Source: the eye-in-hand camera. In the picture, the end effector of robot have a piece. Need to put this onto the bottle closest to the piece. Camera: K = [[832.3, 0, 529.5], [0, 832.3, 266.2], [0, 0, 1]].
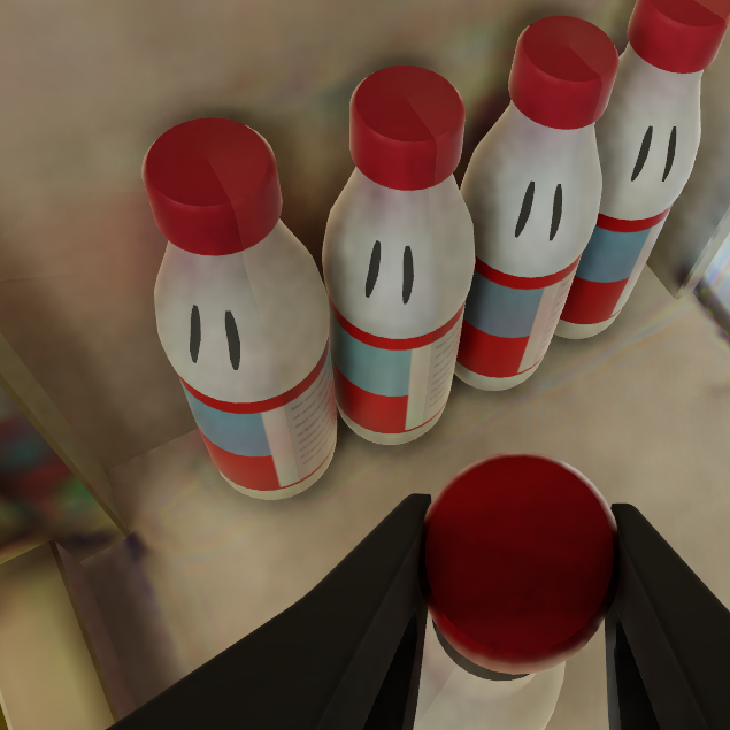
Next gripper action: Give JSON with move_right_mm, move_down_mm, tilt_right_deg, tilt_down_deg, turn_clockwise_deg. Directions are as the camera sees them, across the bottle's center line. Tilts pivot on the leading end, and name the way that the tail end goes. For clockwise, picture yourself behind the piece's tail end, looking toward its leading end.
{"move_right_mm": 0.2, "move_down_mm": 0.5, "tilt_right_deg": 8, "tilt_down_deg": -5, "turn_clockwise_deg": 0}
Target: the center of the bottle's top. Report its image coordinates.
(501, 603)
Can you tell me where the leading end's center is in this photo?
(518, 569)
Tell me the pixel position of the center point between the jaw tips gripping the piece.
(519, 535)
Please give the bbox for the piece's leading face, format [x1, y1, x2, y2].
[423, 475, 612, 674]
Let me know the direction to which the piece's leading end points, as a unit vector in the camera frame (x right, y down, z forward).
[-0.02, 0.48, 0.87]
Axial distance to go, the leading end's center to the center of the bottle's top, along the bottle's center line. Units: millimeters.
Can't tell exactly when looking along the axis: roughly 12 to 27 mm. A look from the side would help.
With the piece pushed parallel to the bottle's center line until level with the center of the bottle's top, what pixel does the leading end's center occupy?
(500, 600)
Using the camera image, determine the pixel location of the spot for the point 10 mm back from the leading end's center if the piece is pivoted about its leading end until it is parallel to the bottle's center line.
(530, 549)
